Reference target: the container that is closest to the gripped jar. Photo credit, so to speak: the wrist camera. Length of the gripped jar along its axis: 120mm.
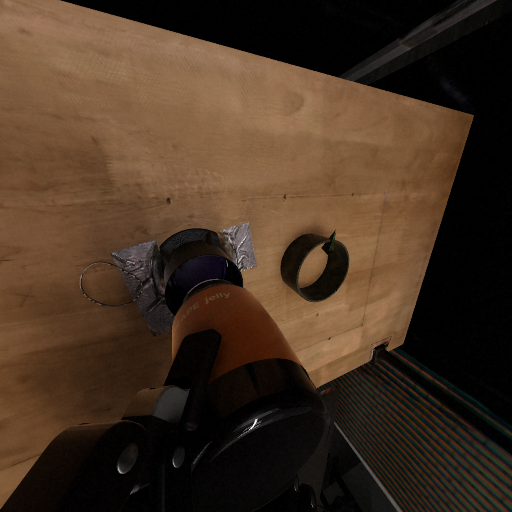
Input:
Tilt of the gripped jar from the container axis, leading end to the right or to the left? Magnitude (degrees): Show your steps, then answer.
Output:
Leading end at (213, 305)
50 mm back along its center line: (225, 345)
If it were straight, that would be at (229, 342)
The difference has a component of 4.7 px to the left
At about 1.47 px/mm, that's 4.7 / 1.47 = 3.2 mm
Its back end leans asin(3.2 / 50) = 4° that way, so its leading end points to the right
Answer: Right, 4 degrees
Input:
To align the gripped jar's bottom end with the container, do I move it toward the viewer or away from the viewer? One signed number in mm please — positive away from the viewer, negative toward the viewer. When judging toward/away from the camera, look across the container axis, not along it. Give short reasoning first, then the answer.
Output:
Leading end at (213, 305), container at (207, 291)
Gap along the axis ≈ 23.7 mm
Pushed straight in, it lands at (208, 293)
Its miss has a component of 2.8 px away from the viewer
Scale that way ≈ 0.84 px/mm
Offset = 2.8 / 0.84 = 3.3 mm
Answer: -3.3
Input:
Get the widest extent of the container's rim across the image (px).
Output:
77 px
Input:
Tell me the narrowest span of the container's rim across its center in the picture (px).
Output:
64 px
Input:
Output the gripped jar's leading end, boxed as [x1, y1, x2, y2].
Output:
[181, 278, 242, 330]
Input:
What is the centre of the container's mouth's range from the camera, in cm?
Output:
21.2 cm
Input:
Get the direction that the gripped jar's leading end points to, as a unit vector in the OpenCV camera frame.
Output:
[-0.36, -0.34, 0.87]
